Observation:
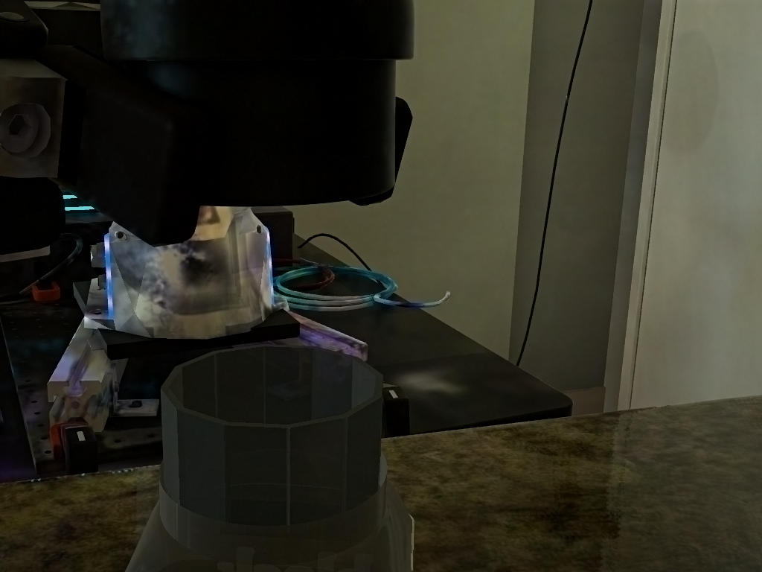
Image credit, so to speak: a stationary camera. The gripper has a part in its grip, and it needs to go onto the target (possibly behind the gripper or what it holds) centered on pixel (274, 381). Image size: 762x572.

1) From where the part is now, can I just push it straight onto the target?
No. Tilt the part's back end 2.8° to the near side, pivoting on its leading end. Shift the part 1.6 mm right and 5.4 mm to the near side. Then push it straight on.
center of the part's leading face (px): (265, 188)
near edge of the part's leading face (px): (264, 207)
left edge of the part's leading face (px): (132, 190)
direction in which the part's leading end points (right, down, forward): [0.00, 0.97, 0.23]
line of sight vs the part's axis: 82.8°

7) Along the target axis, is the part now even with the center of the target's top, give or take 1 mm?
no
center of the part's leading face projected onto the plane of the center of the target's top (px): (266, 370)
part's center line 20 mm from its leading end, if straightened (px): (264, 74)
